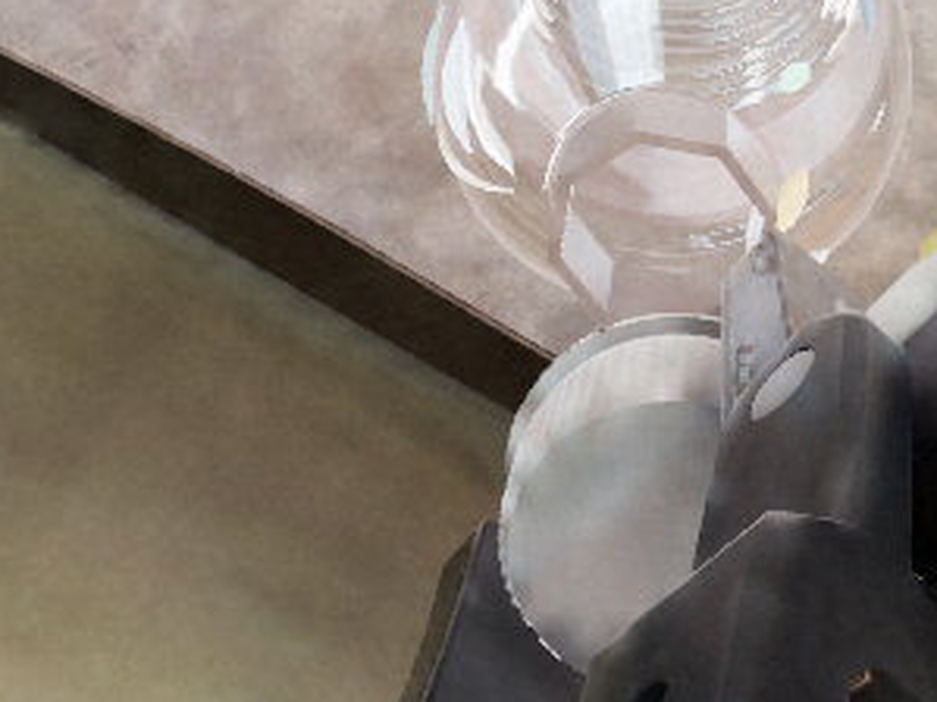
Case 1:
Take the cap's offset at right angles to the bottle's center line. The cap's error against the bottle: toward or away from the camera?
Away
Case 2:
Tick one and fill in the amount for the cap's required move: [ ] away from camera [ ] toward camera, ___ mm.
Toward camera, 8 mm
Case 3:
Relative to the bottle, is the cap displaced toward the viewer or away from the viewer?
Away from the viewer
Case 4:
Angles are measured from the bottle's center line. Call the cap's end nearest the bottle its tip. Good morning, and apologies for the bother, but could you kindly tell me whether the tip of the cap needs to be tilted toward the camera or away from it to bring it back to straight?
Toward
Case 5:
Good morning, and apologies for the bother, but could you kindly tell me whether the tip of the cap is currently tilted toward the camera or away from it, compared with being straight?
Away
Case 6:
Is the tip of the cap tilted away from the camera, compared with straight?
Yes
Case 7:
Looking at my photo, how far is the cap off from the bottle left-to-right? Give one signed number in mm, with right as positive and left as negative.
+3 mm
